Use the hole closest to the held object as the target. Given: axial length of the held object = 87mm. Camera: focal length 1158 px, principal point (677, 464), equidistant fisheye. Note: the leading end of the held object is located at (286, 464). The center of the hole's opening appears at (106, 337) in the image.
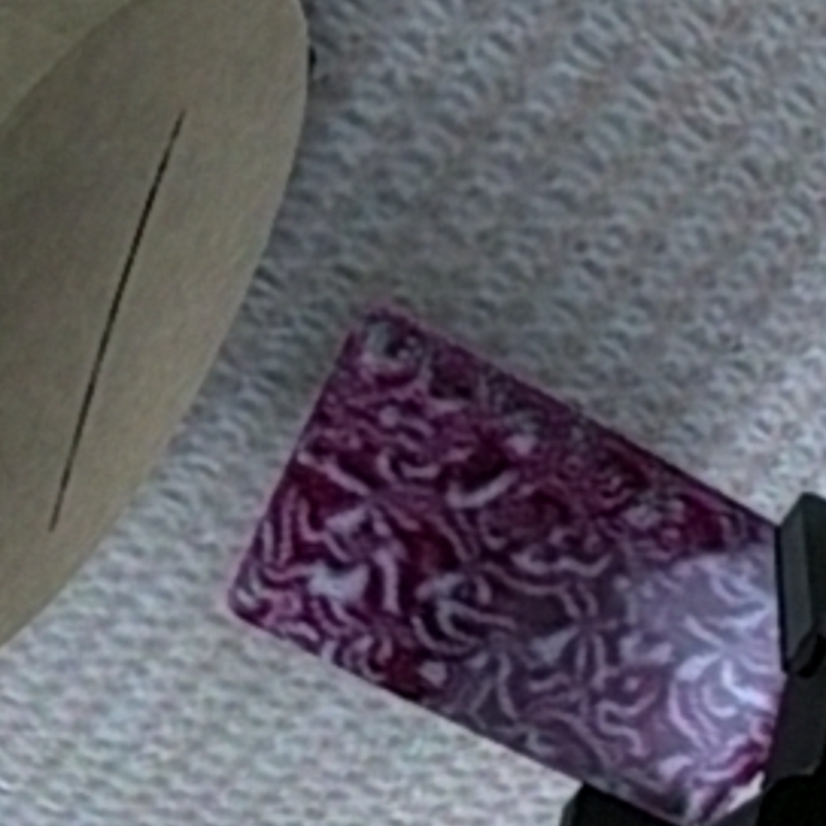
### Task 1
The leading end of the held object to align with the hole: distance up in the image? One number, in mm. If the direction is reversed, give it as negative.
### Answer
2.7
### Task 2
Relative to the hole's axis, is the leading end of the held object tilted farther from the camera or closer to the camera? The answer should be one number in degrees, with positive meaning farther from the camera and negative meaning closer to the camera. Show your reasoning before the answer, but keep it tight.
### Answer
If it were straight, the held object would be seen about 79° from end-on
It's seen about 85° from end-on
Its back end leans 85 - 79 = 6° farther from the camera, so its leading end points closer to the camera
Answer: -6
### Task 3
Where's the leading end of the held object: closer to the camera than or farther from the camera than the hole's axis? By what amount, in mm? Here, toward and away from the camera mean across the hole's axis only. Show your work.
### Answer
Leading end at (286, 464), hole at (106, 337)
Gap along the axis ≈ 20.2 mm
Pushed straight in, it lands at (169, 398)
Its miss has a component of 83.8 px farther from the camera
Scale that way ≈ 2.47 px/mm
Offset = 83.8 / 2.47 = 33.9 mm
Answer: 33.9 mm farther
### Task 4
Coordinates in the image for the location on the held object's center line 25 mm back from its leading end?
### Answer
(439, 547)
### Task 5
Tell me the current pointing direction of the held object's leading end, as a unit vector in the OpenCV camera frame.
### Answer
[-0.85, -0.47, -0.22]
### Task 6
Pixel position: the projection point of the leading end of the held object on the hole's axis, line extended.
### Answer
(248, 418)
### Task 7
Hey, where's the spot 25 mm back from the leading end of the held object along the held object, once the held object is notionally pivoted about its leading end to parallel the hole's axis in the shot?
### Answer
(439, 547)
